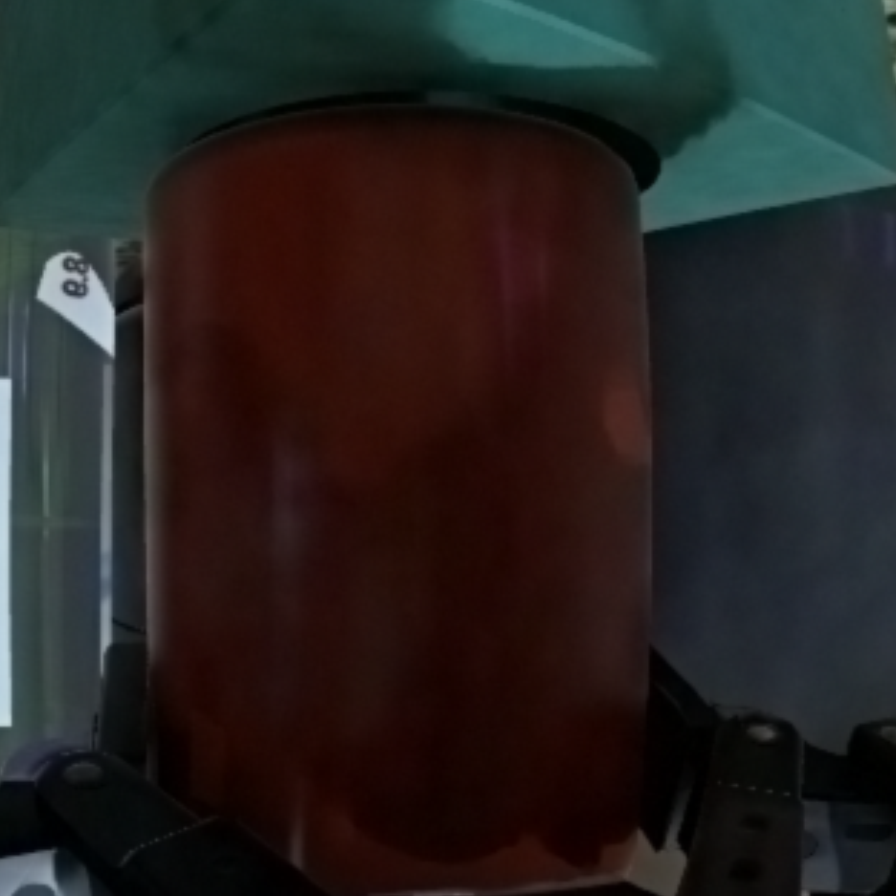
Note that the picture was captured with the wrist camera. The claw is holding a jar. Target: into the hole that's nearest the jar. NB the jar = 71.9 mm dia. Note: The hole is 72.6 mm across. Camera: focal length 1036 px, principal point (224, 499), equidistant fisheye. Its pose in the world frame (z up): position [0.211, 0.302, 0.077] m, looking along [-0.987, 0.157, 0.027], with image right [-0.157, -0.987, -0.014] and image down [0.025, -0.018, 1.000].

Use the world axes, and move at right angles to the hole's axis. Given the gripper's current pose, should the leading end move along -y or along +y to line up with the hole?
-y

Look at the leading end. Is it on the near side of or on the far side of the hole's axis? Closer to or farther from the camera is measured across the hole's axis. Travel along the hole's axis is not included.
Near side

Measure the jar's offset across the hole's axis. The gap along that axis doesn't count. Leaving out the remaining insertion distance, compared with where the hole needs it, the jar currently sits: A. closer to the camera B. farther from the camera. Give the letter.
A

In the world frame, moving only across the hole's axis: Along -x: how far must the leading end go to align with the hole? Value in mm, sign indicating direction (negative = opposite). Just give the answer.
4

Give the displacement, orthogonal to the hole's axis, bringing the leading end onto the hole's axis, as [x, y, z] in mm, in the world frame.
[-4.2, -4.4, 0.0]

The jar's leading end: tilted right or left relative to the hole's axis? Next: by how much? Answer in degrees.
1.6° left

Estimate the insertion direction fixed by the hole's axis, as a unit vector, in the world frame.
[0.00, 0.00, -1.00]

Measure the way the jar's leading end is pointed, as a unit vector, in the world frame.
[0.00, 0.03, -1.00]
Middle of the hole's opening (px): (419, 176)
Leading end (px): (390, 177)
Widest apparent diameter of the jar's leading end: 468 px
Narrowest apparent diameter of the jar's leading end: 133 px
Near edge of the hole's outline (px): (421, 90)
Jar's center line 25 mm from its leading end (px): (396, 345)
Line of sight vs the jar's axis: 73.8°
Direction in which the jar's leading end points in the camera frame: [-0.01, -1.00, -0.02]
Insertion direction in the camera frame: [0.01, -1.00, -0.03]
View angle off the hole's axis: 73.6°
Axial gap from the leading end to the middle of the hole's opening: 1 mm
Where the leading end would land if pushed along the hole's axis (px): (390, 167)
